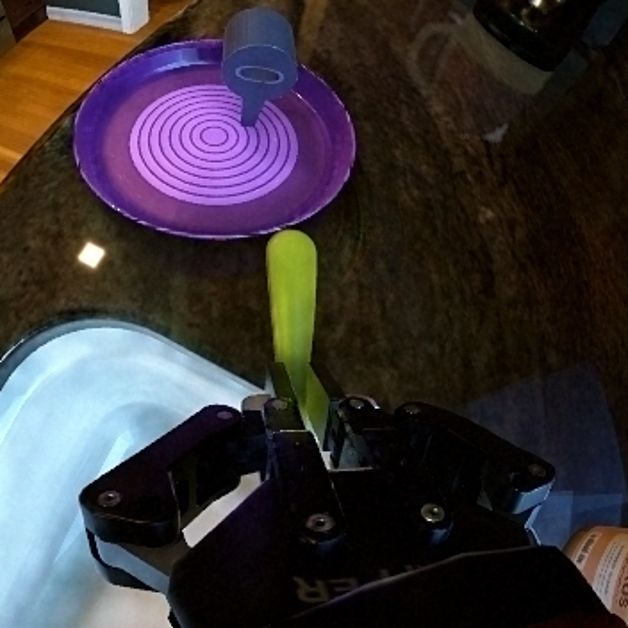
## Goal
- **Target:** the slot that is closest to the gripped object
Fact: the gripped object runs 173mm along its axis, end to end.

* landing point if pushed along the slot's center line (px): (282, 74)
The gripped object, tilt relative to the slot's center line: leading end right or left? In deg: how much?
left, 1 degree
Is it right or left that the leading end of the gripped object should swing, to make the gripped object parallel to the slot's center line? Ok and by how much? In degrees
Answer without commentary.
right, 1 degree
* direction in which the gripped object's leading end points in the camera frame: [0.01, -1.00, 0.03]
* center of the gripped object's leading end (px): (290, 229)
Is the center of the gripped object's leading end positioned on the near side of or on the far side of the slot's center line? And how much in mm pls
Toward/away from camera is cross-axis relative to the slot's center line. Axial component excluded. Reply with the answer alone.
near side, 0.1 mm
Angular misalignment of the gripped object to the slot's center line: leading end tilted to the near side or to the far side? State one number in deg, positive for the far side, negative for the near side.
-14
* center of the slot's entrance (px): (259, 74)
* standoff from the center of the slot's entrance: 113.1 mm
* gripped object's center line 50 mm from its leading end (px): (292, 340)
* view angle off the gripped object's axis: 74 degrees
